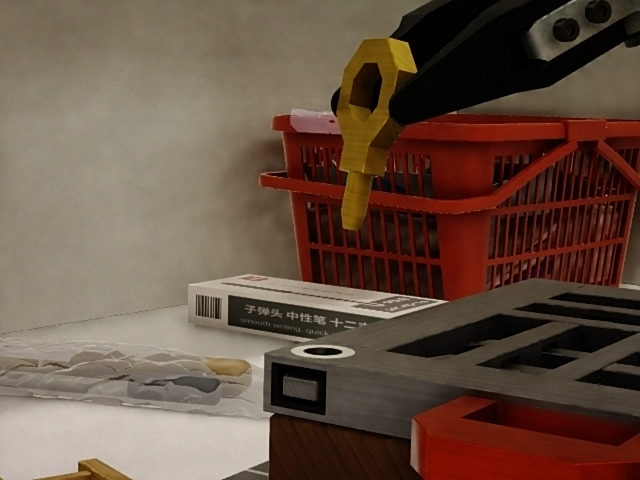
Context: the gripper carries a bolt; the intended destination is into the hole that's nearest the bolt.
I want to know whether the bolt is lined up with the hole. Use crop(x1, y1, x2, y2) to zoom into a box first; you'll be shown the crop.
crop(210, 120, 520, 430)
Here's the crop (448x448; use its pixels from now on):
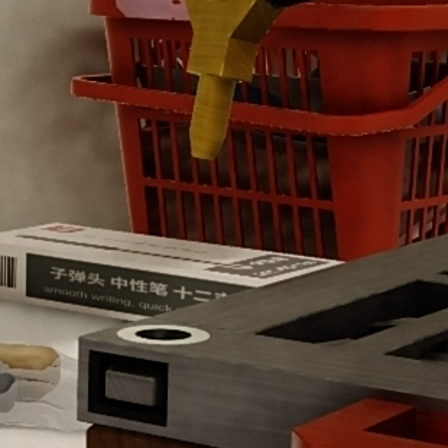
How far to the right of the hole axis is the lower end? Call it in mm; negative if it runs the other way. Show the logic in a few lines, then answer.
Lower end at [202, 158], hole at [163, 334]
Gap along the axis ≈ 28.0 mm
Pushed straight in, it lands at [198, 325]
Its miss has a component of 34.8 px to the right
Scale that way ≈ 6.09 px/mm
Offset = 34.8 / 6.09 = 5.7 mm
Answer: +5.7
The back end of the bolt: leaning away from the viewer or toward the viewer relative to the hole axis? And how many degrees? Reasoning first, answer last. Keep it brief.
If it were straight, the bolt would be seen about 83° from end-on
It's seen about 89° from end-on
Its back end leans 89 - 83 = 6° away from the viewer, so its lower end points toward the viewer
Answer: away, 6°
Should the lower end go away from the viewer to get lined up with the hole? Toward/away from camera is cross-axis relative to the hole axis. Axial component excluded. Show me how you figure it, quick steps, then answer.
Lower end at [202, 158], hole at [163, 334]
Gap along the axis ≈ 28.0 mm
Pushed straight in, it lands at [198, 325]
Its miss has a component of 9.5 px away from the viewer
Scale that way ≈ 1.26 px/mm
Offset = 9.5 / 1.26 = 7.5 mm
Answer: no
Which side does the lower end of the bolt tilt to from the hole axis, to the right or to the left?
left
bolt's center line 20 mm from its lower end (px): [225, 38]
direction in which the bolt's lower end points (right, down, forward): [-0.19, 0.98, 0.04]
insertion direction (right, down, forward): [-0.02, 0.99, 0.12]
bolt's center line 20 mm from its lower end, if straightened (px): [205, 36]
